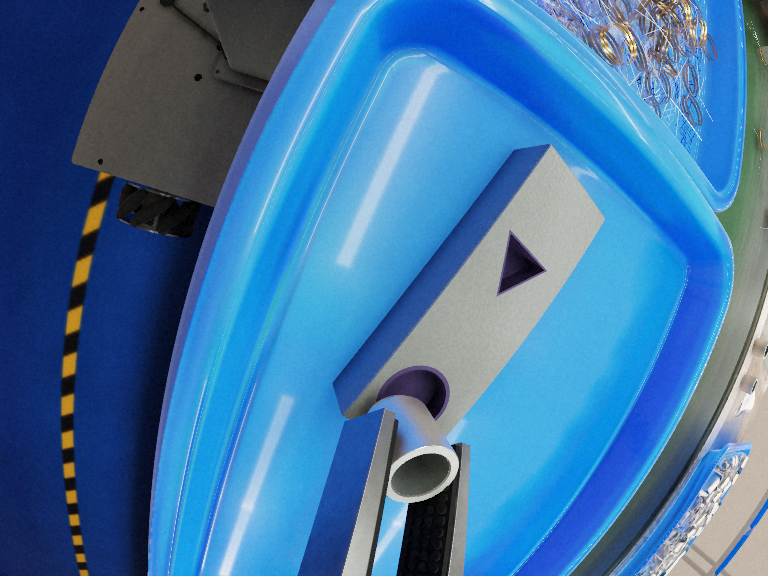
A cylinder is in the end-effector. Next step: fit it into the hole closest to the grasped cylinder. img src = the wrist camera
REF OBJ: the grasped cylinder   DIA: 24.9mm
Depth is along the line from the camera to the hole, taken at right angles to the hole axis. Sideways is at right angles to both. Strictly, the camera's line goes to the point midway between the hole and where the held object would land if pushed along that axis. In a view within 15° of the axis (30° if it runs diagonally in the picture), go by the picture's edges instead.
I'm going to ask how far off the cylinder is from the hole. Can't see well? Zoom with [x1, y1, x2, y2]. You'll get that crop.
[230, 280, 450, 500]
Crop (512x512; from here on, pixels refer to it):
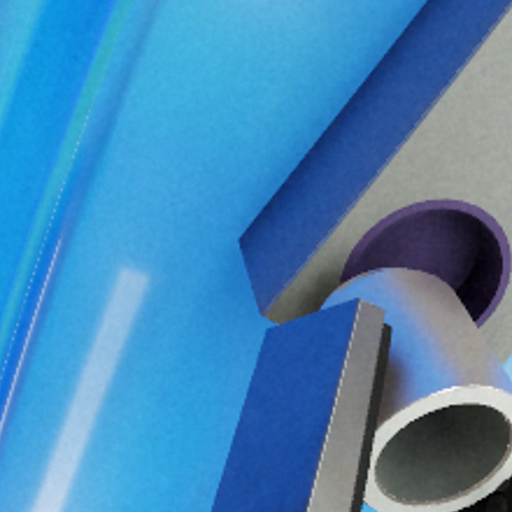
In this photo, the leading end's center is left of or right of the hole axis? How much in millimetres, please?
left, 10 mm
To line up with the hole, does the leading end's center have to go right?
yes
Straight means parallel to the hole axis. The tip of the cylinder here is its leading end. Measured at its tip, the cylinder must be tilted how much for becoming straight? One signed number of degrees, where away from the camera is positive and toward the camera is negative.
+3°
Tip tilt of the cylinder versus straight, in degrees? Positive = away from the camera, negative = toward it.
-3°
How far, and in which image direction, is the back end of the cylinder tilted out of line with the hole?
2° to the left
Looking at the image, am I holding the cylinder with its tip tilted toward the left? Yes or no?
No
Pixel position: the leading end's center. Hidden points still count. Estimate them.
[379, 321]
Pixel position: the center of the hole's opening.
[428, 281]
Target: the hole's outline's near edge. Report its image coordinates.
[394, 221]
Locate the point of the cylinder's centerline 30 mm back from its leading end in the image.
[443, 452]
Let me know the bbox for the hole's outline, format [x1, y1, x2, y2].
[349, 208, 502, 347]
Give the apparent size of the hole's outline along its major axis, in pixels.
162 px
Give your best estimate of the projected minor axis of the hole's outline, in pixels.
128 px
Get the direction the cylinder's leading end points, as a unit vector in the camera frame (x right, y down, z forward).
[-0.25, -0.29, 0.92]
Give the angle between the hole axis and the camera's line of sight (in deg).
36°
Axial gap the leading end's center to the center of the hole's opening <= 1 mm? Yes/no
no
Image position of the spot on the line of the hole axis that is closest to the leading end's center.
[435, 292]
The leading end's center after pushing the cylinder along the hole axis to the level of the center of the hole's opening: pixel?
[373, 309]
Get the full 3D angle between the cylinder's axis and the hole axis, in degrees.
4°
